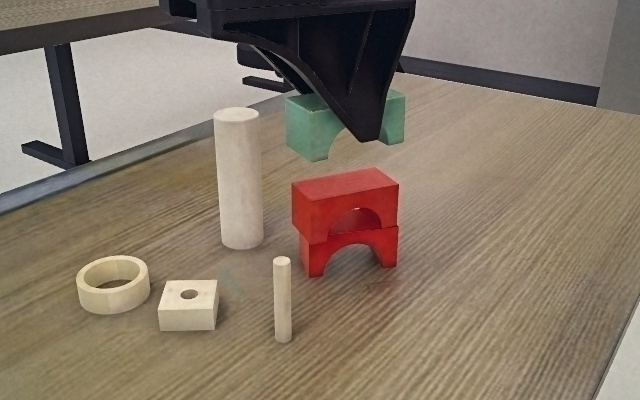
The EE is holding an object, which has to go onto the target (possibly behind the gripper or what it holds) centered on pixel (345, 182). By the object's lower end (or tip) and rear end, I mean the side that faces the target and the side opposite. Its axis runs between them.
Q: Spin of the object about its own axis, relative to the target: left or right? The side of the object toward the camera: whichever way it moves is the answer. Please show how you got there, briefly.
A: Across its lower end, its midline runs from (298,154) to (389,135)
Matched to the target, that would run from (296,153) to (391,136)
So it's rolled about 4° right
Answer: Right
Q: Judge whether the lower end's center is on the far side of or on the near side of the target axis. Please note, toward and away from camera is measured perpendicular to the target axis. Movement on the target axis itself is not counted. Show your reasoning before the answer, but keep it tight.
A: Lower end at (345,144), target at (345,182)
Gap along the axis ≈ 29.8 mm
Pushed straight on, it lands at (344,192)
Its miss has a component of 9.2 px to the near side
Scale that way ≈ 0.7 px/mm
Offset = 9.2 / 0.7 = 13.1 mm
Answer: Near side
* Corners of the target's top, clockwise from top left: (290,181), (376,166), (400,183), (310,201)
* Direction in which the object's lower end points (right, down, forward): [0.01, 0.90, 0.43]
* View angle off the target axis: 66°
